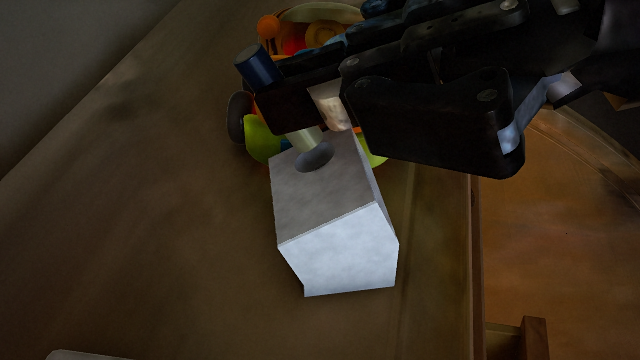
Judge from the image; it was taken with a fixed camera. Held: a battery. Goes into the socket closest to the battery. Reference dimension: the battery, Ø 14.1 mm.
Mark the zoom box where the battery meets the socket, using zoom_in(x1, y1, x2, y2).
zoom_in(230, 20, 420, 210)
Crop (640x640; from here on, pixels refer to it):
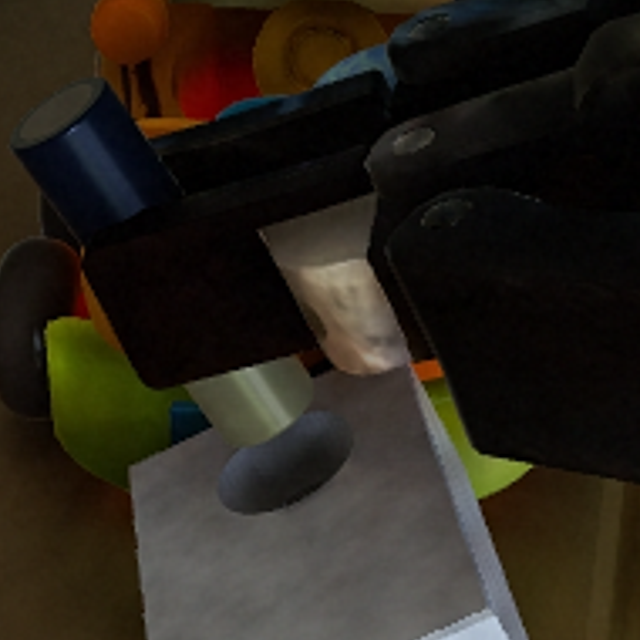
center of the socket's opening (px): [285, 462]
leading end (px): [274, 418]
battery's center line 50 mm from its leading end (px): [58, 114]
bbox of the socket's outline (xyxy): [217, 411, 354, 514]
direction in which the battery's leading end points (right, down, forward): [0.50, 0.69, 0.52]
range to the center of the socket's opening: 26.3 cm
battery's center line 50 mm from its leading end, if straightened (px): [90, 98]
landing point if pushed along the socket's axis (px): [282, 432]
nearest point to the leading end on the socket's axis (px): [277, 447]
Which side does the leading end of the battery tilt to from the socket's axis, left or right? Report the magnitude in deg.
right, 5°
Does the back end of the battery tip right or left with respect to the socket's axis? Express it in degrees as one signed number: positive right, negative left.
-5
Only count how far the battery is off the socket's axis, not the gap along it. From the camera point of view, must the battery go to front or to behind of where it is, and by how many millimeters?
To front, 7 mm
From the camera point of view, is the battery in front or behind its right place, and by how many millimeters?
Behind, 7 mm
